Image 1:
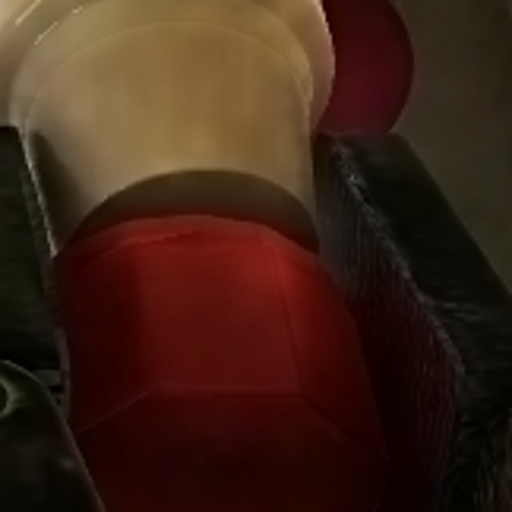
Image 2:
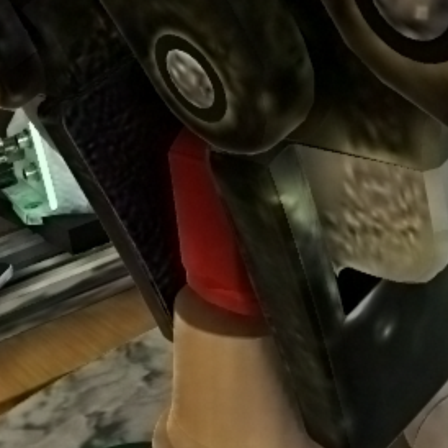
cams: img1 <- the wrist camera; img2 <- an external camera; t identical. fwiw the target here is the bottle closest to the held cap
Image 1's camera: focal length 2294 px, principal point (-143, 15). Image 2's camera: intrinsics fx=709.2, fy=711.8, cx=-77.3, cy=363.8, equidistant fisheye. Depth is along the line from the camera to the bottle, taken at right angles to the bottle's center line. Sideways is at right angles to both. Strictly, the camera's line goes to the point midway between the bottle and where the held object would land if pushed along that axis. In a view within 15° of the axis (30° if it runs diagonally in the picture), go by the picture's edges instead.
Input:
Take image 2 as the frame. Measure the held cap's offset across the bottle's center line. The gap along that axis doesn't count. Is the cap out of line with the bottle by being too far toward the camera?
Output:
No
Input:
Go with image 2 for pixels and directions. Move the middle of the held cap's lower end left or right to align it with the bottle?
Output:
Left
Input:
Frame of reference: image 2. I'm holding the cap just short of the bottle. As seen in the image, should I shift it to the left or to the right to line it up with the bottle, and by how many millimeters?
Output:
To the left, 4.4 mm
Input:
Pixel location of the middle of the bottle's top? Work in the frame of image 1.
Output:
(190, 262)
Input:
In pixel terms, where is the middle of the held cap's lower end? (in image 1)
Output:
(172, 334)
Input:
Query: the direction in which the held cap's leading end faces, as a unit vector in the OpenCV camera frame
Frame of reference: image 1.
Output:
[-0.02, -0.65, 0.76]
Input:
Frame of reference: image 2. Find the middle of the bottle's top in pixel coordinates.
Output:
(252, 295)
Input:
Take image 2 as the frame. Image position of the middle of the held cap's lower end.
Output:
(290, 267)
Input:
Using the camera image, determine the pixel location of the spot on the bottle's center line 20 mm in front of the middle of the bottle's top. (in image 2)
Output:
(233, 111)
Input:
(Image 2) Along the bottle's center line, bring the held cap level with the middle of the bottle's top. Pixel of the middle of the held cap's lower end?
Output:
(291, 282)
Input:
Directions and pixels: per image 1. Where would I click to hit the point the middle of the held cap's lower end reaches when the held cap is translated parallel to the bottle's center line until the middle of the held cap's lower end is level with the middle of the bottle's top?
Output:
(169, 314)
